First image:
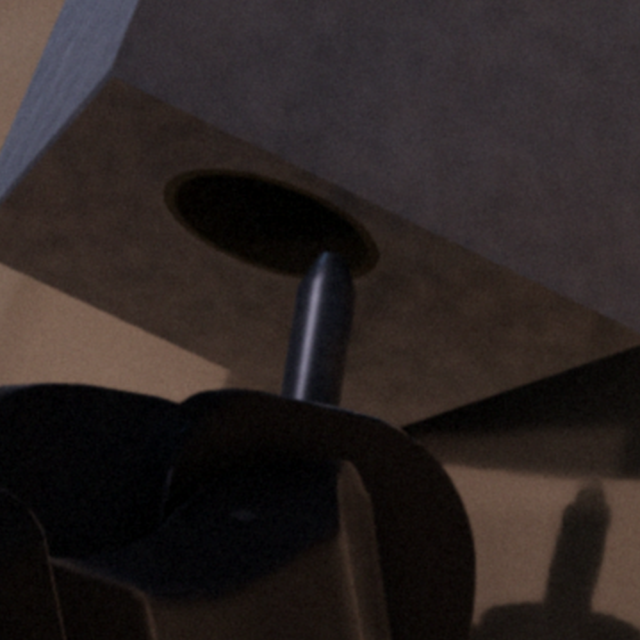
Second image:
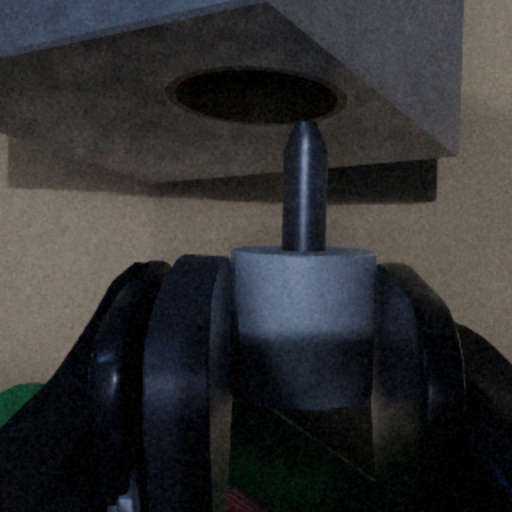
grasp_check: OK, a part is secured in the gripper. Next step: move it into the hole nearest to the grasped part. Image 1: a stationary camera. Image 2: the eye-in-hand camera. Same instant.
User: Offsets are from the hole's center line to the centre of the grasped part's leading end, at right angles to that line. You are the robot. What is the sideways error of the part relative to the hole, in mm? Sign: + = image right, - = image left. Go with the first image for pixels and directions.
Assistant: +7.1 mm

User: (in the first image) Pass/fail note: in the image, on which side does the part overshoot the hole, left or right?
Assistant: Right

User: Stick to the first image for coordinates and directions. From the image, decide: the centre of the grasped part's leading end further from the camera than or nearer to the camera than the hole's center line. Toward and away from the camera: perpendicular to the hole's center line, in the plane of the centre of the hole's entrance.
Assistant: nearer

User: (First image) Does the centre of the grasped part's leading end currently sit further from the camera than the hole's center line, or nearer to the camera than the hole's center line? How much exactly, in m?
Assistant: 0.0021 m nearer

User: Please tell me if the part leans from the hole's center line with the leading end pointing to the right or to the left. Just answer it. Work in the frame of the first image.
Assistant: left

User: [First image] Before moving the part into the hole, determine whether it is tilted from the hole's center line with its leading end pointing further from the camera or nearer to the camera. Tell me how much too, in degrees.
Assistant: 8° nearer

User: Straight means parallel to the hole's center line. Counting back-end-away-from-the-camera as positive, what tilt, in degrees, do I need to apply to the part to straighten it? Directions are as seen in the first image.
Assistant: -8 degrees
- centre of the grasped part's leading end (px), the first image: (332, 254)
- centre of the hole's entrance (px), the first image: (269, 227)
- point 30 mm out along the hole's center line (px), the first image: (177, 489)
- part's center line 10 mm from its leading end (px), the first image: (318, 347)
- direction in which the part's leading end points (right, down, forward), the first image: [0.20, -0.94, 0.28]
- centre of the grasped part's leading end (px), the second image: (306, 120)
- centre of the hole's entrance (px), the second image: (256, 99)
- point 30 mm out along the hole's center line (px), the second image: (246, 329)
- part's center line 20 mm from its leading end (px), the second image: (303, 269)
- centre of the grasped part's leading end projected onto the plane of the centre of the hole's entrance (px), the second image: (306, 109)
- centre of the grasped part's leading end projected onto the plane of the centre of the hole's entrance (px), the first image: (337, 241)

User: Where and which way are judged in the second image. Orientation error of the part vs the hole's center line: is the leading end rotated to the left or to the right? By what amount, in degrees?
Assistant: 2° left

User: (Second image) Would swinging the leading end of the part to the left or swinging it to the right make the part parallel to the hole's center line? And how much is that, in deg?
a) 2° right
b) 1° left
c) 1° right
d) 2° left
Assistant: a
